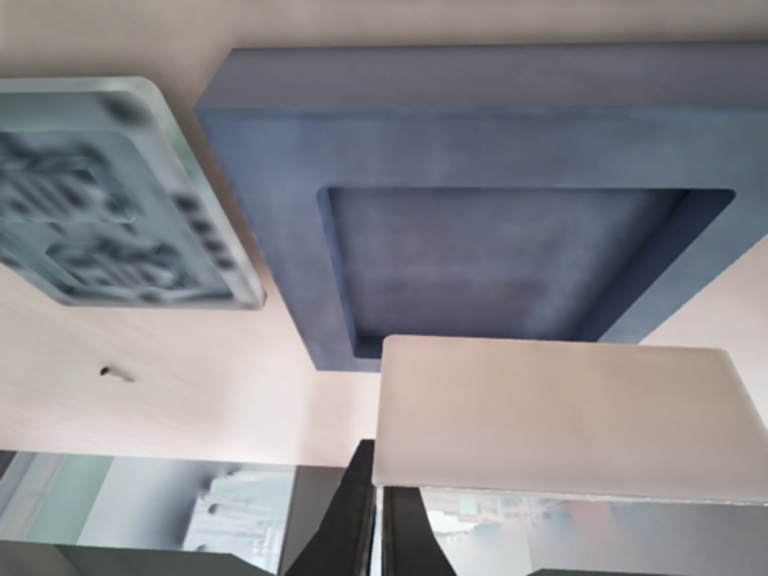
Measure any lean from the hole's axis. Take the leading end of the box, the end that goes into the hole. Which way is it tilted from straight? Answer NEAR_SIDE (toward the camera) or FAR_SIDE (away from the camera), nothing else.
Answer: NEAR_SIDE
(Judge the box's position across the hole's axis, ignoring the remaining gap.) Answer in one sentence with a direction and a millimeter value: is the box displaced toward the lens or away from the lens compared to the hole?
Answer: It is displaced 30.5 mm away from the lens.
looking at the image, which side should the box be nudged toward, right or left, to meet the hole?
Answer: left
